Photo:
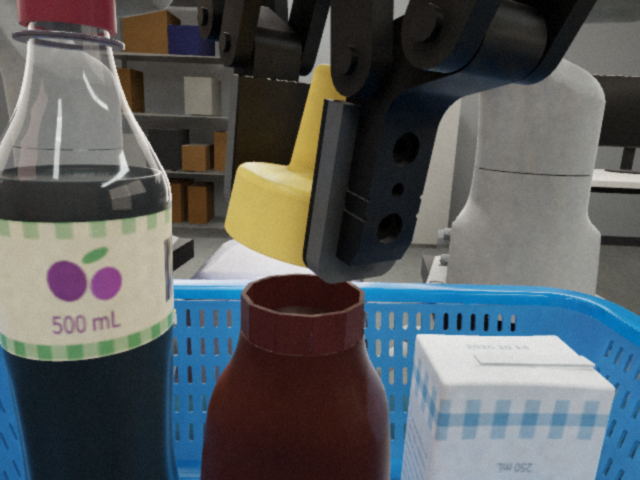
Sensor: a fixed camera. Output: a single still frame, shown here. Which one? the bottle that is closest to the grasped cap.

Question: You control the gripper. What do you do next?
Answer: Tilt the grasped cap's rear end 13° left, pivoting on its leading end. Shift the grasped cap 1.5 mm right and 2.3 mm away from the camera. Then push it straight on.
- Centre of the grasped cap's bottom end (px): (299,242)
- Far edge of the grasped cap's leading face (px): (301,224)
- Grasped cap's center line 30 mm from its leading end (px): (329,130)
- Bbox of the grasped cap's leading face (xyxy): [224, 217, 373, 273]
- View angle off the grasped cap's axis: 75°
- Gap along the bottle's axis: 14.9 mm
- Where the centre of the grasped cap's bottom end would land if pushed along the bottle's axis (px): (298,295)
